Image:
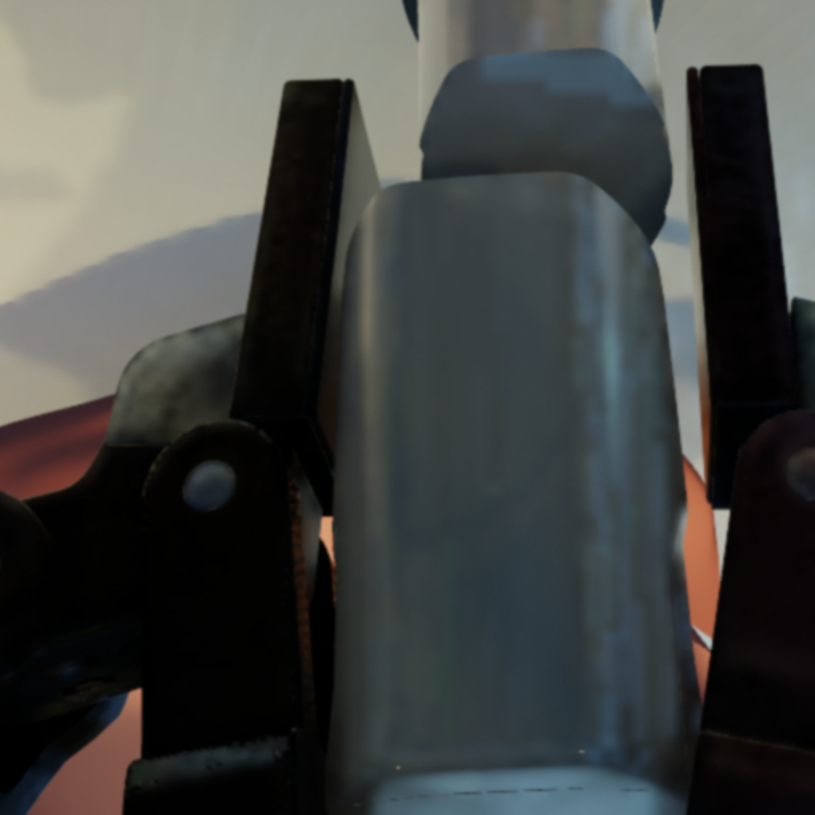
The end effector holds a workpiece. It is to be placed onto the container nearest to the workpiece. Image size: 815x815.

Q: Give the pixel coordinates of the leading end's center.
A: (505, 291)
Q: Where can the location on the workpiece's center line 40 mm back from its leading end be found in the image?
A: (518, 770)
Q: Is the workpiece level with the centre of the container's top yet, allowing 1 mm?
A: No
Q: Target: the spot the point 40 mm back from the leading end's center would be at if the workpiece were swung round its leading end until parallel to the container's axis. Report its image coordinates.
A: (522, 758)
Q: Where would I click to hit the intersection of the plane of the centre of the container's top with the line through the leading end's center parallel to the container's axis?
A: (501, 195)
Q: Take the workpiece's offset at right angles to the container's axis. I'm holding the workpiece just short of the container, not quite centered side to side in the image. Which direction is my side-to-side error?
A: Leftward.
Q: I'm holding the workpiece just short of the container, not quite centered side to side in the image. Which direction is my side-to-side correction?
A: Rightward.
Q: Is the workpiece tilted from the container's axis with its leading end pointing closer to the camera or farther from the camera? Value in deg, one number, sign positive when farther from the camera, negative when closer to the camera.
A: -6
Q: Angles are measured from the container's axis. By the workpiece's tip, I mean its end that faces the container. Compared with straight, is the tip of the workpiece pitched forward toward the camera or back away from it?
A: The tip is pitched forward toward the camera.
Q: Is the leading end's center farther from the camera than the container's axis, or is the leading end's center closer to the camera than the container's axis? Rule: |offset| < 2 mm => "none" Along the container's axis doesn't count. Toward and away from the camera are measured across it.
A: none
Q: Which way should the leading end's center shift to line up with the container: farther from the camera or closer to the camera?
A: Closer
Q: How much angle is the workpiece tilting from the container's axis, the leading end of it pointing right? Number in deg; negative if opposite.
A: 1
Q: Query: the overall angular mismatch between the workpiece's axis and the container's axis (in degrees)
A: 6°
